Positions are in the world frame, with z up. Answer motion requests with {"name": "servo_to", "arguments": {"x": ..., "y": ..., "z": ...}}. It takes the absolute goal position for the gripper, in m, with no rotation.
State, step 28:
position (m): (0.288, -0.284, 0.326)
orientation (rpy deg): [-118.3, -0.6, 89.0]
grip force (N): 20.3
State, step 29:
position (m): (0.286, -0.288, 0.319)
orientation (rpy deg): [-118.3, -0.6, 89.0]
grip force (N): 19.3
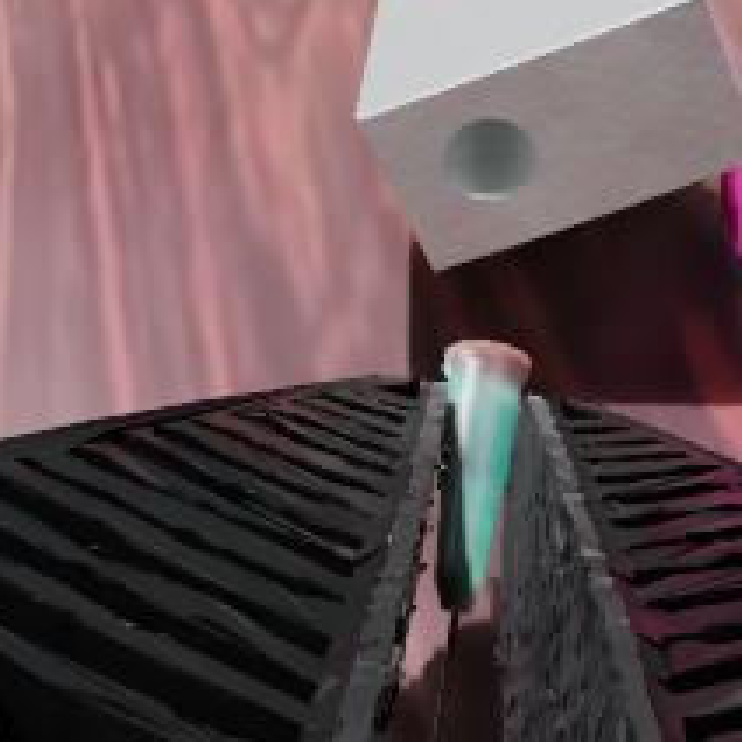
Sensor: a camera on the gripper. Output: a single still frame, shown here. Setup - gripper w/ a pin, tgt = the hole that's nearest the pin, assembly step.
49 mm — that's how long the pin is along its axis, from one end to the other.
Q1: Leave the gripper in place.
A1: {"name": "servo_to", "arguments": {"x": 0.286, "y": -0.288, "z": 0.319}}
